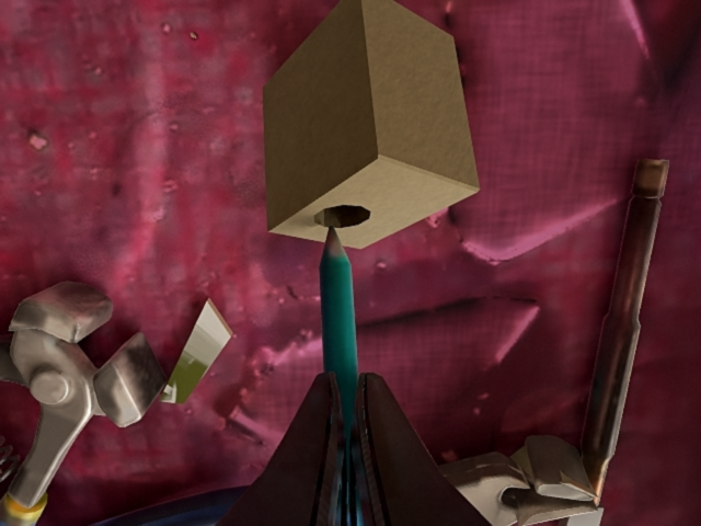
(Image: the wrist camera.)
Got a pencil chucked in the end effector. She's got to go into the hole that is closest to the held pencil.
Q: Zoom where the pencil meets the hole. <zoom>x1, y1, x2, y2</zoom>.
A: <zoom>240, 160, 430, 350</zoom>
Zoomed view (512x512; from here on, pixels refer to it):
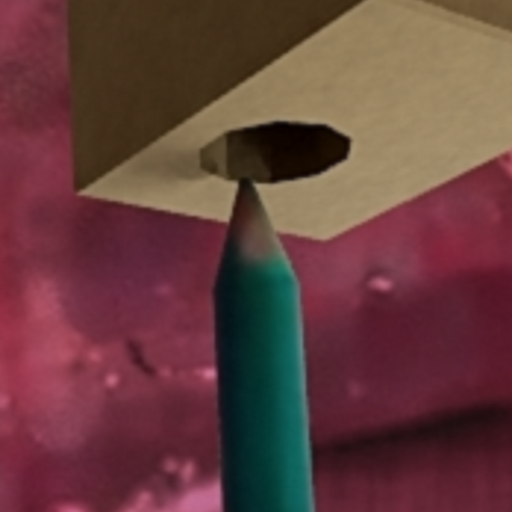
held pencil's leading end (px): (246, 179)
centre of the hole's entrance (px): (275, 154)
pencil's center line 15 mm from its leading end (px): (255, 360)
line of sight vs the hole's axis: 67°
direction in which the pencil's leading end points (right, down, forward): [-0.06, -0.95, 0.31]
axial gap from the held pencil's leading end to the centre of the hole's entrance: 1 mm
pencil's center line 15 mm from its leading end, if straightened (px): (259, 360)
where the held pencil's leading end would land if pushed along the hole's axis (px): (245, 170)

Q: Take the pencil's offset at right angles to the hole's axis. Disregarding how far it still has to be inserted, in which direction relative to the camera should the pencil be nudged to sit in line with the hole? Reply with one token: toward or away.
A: toward

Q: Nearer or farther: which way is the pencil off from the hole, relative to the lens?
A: Farther

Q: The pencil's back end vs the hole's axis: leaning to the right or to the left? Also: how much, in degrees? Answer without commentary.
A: 1° left
